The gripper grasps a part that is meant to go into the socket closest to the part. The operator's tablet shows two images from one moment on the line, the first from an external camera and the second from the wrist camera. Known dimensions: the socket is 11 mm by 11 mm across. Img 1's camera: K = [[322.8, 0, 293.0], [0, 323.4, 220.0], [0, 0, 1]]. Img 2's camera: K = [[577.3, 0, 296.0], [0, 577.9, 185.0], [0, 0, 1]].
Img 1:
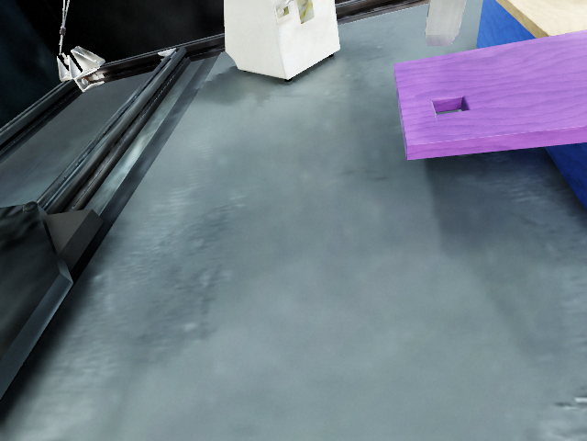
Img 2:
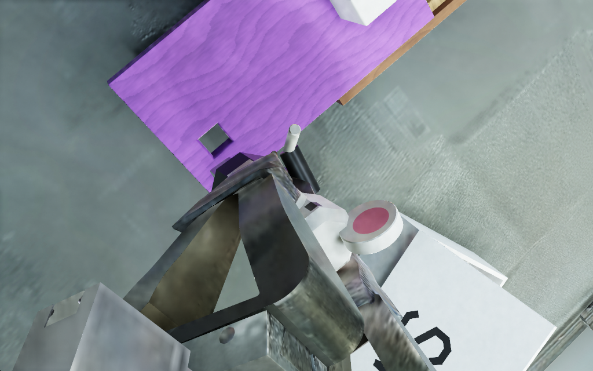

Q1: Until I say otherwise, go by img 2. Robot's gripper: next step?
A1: Swing the part's rear end 5° left and 5° toward the bottom of the picture, pivoting on its leading end. Twist it 8° counterclockwise, as seen from its rear end. Move the part 4.0 mm right and 4.8 mm toward the top of the picture. Then push it straight in.
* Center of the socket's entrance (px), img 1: (449, 104)
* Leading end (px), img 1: (438, 42)
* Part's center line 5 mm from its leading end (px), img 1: (442, 26)
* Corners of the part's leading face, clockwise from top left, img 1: (426, 38), (451, 38), (452, 46), (425, 47)
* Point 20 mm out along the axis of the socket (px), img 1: (456, 49)
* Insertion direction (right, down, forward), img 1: [0.23, 0.69, 0.69]
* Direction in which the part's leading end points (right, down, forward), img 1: [0.10, 0.70, 0.71]
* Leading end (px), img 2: (222, 170)
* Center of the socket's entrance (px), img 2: (215, 140)
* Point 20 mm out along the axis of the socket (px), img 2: (228, 155)
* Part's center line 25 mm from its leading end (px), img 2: (245, 187)
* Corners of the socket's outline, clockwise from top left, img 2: (197, 139), (218, 122), (233, 141), (213, 158)
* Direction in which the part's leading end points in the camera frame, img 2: [-0.46, -0.28, 0.84]
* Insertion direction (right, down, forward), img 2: [-0.38, -0.37, 0.85]
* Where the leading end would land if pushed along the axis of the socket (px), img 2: (207, 151)
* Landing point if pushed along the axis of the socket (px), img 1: (433, 108)
